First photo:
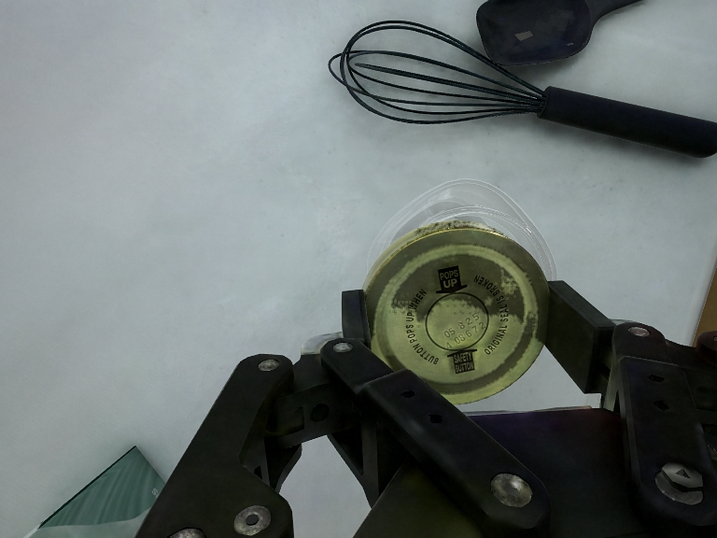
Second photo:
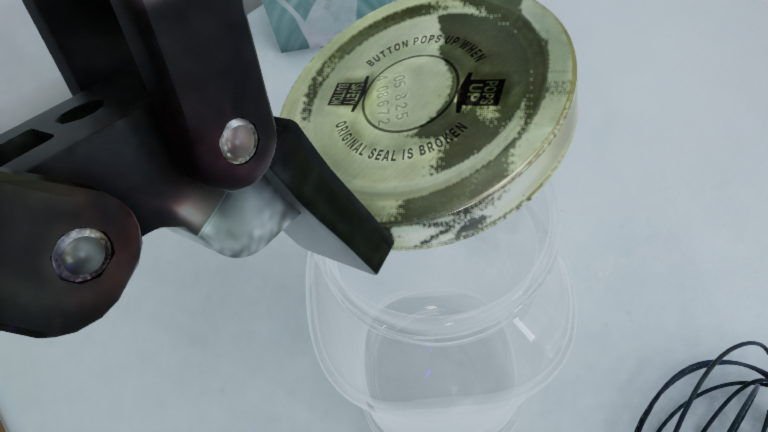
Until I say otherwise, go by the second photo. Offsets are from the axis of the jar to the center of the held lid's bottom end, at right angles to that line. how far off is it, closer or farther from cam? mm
farther, 12.9 mm

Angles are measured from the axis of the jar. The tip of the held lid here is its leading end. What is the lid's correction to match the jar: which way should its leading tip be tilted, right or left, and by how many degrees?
Left, 14.5 degrees

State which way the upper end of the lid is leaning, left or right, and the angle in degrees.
Left, 14.5 degrees
